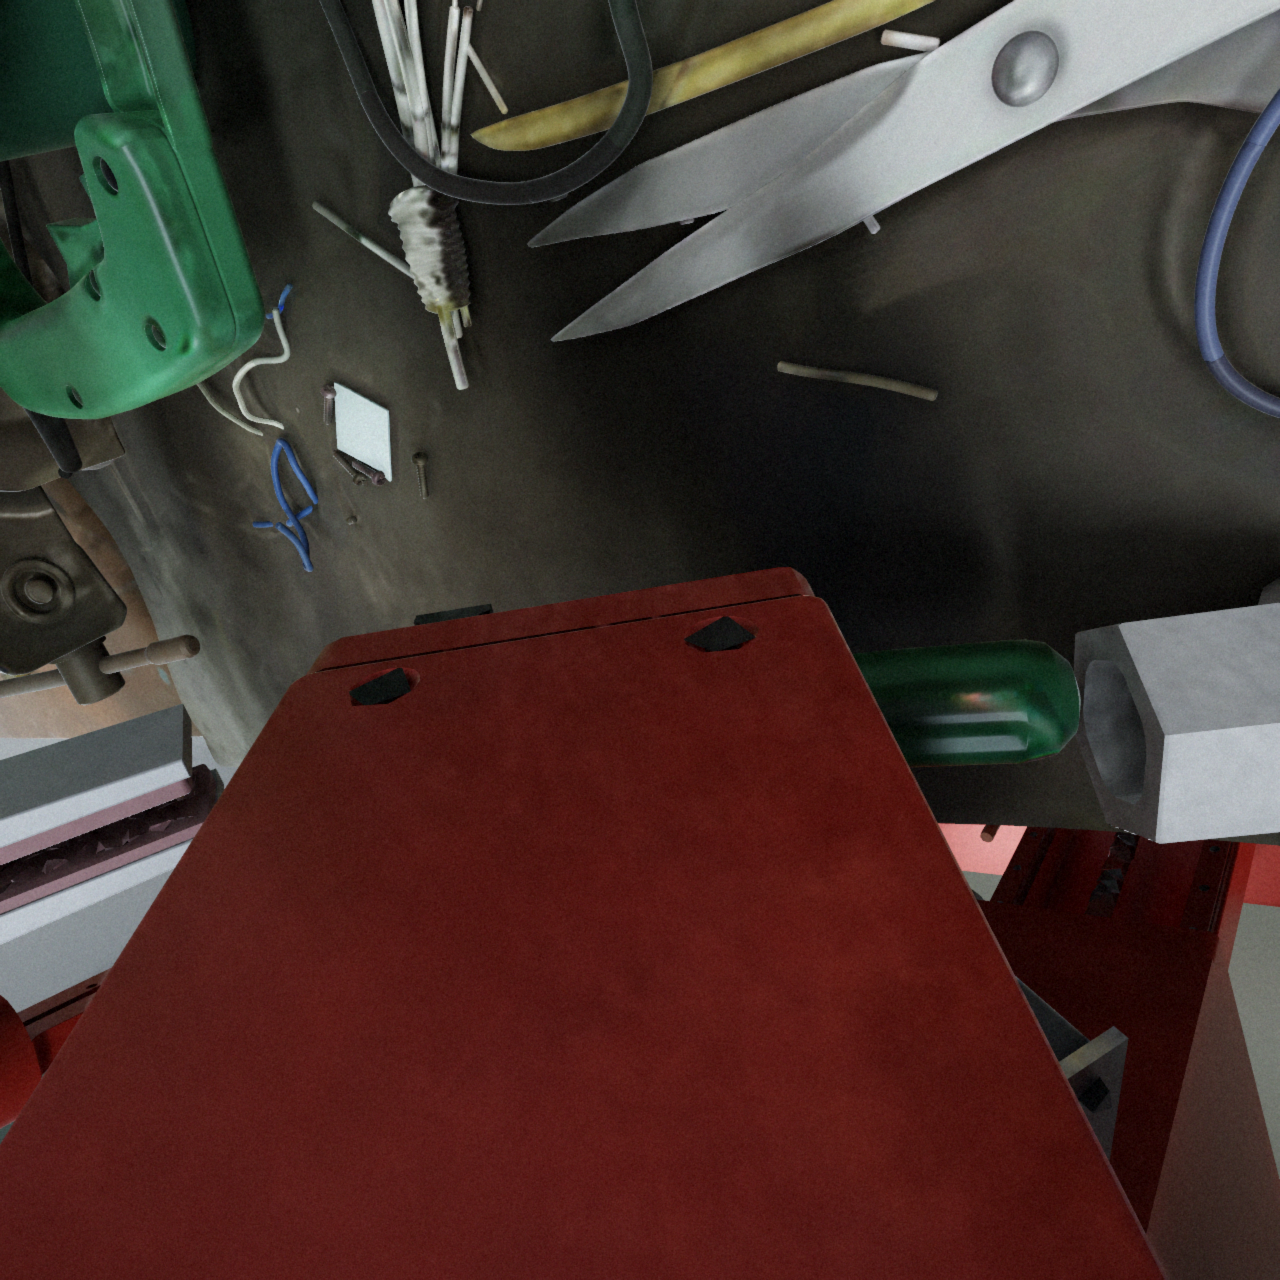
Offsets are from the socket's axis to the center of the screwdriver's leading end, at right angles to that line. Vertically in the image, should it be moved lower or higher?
Lower
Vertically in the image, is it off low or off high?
High
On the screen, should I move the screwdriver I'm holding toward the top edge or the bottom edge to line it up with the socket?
bottom
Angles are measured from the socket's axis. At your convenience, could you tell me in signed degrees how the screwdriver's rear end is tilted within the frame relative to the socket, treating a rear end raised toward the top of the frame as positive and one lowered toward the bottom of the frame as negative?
+4°
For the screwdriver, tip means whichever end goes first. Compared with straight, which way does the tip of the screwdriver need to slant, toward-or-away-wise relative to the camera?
Away from the camera
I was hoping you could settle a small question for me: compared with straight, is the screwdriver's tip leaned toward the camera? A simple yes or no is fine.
Yes
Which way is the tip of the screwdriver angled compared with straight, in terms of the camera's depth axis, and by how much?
Toward the camera, 5°
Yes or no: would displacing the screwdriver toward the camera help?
Yes
